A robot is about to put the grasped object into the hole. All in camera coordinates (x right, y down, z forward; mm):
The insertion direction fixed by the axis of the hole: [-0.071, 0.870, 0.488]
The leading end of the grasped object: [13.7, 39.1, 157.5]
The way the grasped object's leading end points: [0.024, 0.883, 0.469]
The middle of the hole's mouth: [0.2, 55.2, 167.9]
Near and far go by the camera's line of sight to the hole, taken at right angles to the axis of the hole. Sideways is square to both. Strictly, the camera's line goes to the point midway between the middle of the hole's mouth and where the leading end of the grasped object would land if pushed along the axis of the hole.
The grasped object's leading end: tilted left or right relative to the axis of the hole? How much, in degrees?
right, 6 deg
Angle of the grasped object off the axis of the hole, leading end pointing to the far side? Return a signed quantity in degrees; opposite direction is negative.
-1
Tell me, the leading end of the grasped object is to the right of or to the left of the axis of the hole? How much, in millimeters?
right, 12.2 mm
